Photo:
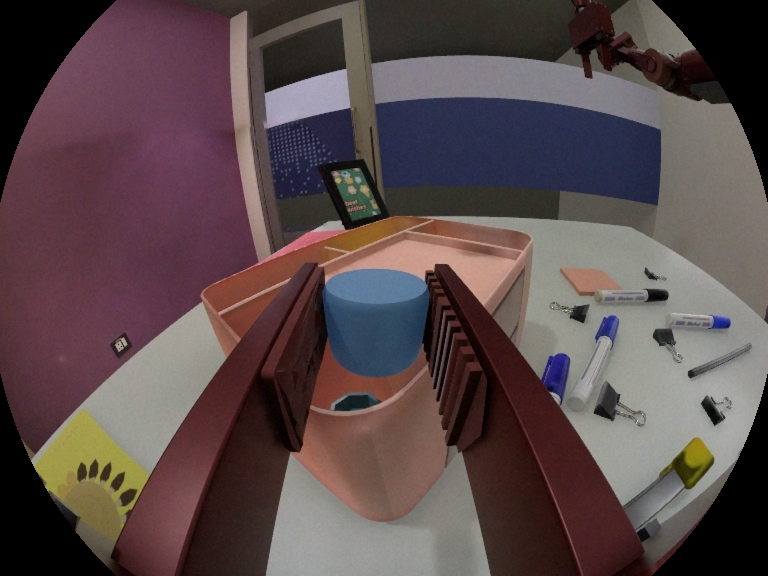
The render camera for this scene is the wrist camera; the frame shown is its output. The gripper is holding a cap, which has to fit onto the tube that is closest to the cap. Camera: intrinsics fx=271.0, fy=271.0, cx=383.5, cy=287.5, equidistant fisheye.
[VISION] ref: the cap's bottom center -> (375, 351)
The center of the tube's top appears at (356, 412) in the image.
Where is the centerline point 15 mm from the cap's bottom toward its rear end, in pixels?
(376, 304)

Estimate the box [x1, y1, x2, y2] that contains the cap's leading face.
[331, 330, 419, 379]

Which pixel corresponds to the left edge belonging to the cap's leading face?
(331, 354)

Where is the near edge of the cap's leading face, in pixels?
(383, 379)

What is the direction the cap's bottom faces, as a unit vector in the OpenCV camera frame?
[-0.02, 0.93, 0.35]

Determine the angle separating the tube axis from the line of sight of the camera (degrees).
39

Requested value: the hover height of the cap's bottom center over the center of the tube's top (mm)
26.9

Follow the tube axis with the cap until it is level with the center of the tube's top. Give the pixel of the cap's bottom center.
(383, 408)

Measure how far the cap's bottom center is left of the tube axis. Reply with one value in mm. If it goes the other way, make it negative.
-9.7

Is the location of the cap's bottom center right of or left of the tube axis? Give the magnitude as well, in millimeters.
9.7 mm right

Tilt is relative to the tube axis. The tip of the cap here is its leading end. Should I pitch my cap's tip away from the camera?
Yes.

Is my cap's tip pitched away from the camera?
No.

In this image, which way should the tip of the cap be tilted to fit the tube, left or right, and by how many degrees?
Right, 7 degrees

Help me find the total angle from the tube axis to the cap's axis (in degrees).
8
